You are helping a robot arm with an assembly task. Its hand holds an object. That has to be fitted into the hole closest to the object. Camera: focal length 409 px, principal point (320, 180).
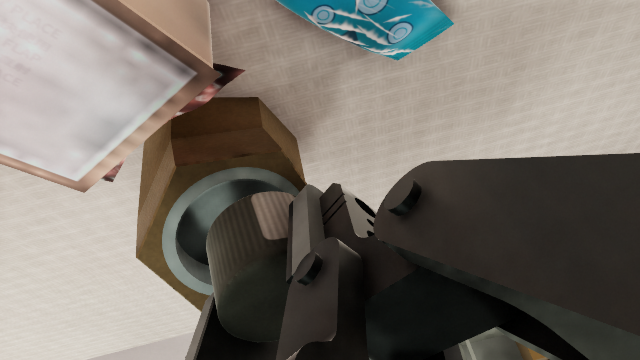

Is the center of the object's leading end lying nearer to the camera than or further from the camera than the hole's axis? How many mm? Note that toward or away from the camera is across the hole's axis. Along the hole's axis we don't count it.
1 mm nearer
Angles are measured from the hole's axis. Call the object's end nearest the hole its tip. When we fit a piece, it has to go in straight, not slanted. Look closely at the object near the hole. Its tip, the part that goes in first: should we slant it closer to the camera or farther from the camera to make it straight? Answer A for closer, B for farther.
B
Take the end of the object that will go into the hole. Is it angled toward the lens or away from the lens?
Toward the lens
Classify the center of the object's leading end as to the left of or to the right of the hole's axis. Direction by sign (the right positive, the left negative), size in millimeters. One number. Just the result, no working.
6
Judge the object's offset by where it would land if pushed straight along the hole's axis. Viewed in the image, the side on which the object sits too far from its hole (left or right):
Right
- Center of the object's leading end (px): (263, 236)
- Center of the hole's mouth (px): (240, 235)
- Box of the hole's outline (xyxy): [175, 178, 298, 287]
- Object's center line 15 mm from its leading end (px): (277, 275)
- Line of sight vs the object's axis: 43.3 deg
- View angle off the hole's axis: 32.1 deg
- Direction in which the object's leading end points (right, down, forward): [-0.33, -0.55, 0.77]
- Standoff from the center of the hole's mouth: 7 mm
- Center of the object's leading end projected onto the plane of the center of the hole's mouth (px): (257, 223)
